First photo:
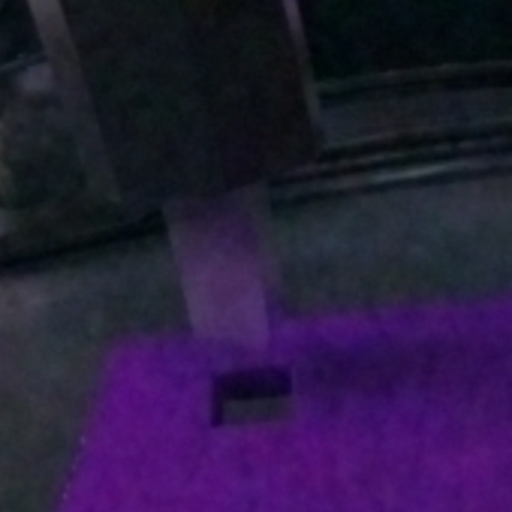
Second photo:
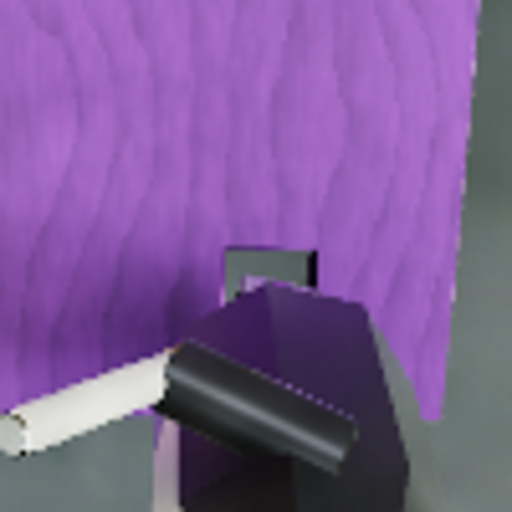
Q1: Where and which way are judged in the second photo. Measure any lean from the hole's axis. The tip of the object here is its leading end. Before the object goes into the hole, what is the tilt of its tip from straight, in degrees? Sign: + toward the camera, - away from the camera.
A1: +4°

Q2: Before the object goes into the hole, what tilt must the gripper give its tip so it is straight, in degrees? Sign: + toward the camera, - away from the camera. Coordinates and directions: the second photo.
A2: -4°

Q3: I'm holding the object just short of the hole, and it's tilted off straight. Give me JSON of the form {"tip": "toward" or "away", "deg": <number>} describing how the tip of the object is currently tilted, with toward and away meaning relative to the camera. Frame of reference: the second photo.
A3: {"tip": "toward", "deg": 4}

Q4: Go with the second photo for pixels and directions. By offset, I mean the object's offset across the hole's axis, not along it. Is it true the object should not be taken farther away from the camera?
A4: No

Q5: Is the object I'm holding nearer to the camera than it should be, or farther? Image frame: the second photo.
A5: It's nearer than it should be.

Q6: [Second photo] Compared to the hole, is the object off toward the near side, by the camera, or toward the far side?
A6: Toward the near side, 2 mm.

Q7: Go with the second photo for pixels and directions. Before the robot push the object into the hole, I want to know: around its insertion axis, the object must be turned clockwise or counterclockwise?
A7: Counterclockwise

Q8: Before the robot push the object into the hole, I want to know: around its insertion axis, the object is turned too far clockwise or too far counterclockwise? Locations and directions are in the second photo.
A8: Too far clockwise

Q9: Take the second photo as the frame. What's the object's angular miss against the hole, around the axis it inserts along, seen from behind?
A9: 12 degrees clockwise
